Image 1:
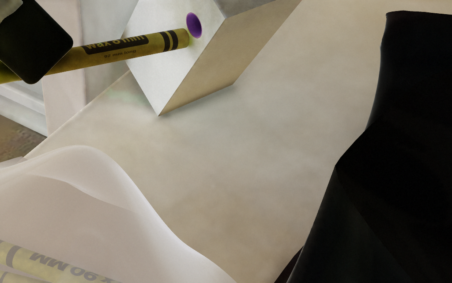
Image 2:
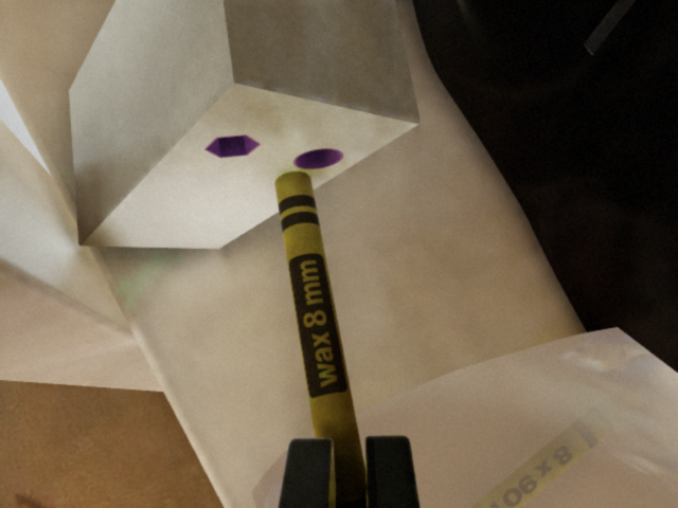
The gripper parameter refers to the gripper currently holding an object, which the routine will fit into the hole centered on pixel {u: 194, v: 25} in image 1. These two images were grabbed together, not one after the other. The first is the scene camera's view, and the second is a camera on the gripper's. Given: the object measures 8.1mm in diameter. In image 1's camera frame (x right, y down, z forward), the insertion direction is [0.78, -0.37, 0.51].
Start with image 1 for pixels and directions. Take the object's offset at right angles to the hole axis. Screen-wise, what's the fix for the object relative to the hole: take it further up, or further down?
Take it further up on the screen.
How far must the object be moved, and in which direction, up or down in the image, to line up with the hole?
3 mm up
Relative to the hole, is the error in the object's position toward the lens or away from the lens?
Away from the lens
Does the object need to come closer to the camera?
Yes.
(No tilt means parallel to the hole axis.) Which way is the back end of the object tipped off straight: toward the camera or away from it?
The back end is tipped toward the camera.
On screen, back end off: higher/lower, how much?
Higher, 7.8°
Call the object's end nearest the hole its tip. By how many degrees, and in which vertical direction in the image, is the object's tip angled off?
7.8° down
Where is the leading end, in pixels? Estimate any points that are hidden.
[184, 37]
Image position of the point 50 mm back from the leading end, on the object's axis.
[76, 58]
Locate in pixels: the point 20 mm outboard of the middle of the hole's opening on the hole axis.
[152, 40]
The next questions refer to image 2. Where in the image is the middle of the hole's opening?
[318, 159]
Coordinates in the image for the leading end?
[292, 180]
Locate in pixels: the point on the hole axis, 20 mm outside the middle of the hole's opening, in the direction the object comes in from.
[333, 251]
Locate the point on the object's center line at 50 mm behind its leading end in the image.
[332, 409]
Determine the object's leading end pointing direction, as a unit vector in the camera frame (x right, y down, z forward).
[-0.18, -0.91, 0.38]
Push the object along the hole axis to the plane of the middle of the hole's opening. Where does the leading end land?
[292, 176]
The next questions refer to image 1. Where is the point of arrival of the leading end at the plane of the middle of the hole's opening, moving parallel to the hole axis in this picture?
[185, 37]
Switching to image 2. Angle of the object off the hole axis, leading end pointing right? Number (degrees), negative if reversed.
-1.2
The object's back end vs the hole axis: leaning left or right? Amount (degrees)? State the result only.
right, 1.2 degrees
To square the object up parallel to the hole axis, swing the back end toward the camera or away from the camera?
away
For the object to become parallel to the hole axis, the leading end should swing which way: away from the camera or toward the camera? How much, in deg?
toward, 9.8 degrees
